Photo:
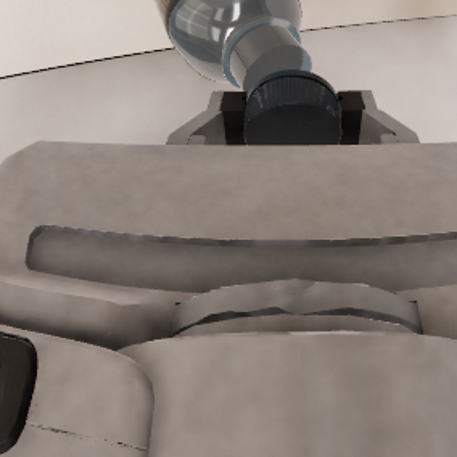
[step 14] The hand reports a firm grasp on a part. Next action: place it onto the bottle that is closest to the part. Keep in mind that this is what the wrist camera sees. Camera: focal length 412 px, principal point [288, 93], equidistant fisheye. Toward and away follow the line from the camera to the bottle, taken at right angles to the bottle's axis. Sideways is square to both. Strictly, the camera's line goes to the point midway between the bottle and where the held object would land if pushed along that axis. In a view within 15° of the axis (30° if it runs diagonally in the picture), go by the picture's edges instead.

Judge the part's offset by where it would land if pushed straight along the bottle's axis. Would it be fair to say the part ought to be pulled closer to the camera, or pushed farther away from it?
pulled
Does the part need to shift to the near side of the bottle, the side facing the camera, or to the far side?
near
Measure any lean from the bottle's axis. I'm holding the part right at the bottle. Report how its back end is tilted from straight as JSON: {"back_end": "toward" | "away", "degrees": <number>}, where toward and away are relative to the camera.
{"back_end": "toward", "degrees": 16}
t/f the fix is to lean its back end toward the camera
false
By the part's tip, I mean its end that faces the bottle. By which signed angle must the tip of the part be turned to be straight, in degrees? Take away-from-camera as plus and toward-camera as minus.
-16°
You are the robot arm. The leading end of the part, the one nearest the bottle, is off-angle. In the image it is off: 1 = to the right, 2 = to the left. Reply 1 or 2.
1
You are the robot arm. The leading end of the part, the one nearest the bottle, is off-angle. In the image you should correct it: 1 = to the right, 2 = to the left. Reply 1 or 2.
2
